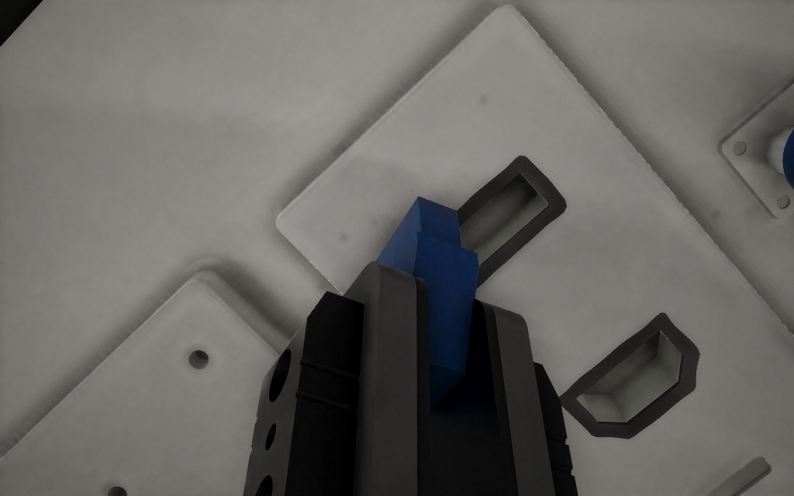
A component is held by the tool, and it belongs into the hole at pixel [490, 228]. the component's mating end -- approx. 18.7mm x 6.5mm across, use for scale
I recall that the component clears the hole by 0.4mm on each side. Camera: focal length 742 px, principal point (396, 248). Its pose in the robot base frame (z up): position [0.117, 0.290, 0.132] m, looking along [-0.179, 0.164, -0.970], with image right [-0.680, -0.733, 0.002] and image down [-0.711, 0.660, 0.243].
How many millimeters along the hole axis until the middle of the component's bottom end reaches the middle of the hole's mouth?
Hard to tell when looking along the axis: probably 0 to 12 mm. A look from the side would help.
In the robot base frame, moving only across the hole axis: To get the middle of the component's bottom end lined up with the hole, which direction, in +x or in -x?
-x
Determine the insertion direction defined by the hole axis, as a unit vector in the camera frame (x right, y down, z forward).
[0.00, -0.24, 0.97]
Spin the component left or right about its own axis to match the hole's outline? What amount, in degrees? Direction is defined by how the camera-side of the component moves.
right, 21°
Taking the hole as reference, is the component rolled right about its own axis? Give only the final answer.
no
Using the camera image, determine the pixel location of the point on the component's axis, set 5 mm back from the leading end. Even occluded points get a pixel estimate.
(410, 268)
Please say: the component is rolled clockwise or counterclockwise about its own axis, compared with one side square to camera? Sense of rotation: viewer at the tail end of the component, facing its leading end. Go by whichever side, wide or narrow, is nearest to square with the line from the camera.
clockwise
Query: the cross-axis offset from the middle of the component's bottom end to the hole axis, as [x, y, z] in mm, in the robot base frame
[-8.2, -10.4, 0.0]
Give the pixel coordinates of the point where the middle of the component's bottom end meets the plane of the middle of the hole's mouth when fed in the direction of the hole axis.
(408, 235)
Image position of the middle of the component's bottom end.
(409, 245)
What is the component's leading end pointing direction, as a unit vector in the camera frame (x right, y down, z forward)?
[-0.02, -0.68, 0.73]
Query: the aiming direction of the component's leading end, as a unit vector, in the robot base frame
[0.37, -0.31, -0.87]
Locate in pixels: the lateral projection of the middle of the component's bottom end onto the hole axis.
(495, 238)
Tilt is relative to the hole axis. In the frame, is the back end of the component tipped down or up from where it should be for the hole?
down
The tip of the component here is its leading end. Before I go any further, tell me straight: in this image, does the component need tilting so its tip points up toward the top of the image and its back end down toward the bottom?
No
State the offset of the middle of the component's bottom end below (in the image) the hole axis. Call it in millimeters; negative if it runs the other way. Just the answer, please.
1
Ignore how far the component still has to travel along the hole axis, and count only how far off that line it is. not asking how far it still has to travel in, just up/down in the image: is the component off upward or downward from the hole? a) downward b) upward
a
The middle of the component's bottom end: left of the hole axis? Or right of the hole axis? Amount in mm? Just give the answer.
left, 13 mm
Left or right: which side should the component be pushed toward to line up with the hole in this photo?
right
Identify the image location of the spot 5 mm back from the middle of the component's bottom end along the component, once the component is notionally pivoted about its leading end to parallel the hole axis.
(409, 253)
